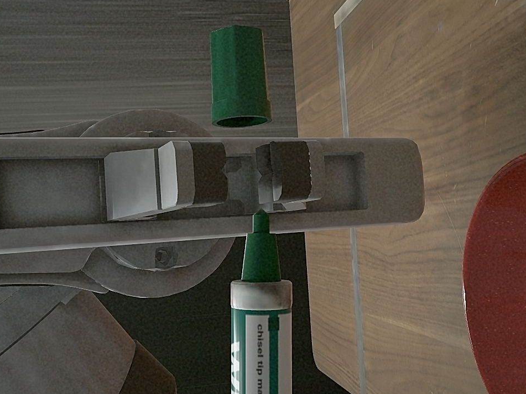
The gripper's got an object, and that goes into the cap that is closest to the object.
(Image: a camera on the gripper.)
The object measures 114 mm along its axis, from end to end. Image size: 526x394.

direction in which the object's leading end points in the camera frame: [0.00, -1.00, 0.06]
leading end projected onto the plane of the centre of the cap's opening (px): [255, 115]
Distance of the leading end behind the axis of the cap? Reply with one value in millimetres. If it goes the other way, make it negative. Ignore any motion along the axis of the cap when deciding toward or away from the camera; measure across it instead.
-8.2
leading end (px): [261, 208]
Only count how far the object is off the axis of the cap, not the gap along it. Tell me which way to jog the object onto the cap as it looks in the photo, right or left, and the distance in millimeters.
Left, 3.9 millimeters
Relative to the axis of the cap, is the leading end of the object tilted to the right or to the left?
right
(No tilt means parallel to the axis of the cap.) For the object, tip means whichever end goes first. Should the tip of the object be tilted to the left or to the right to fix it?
The tip should be tilted to the left.
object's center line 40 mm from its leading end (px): [261, 355]
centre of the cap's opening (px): [242, 121]
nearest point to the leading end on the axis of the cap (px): [247, 210]
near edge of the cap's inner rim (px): [241, 116]
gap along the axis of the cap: 25.9 mm
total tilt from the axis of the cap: 4 degrees
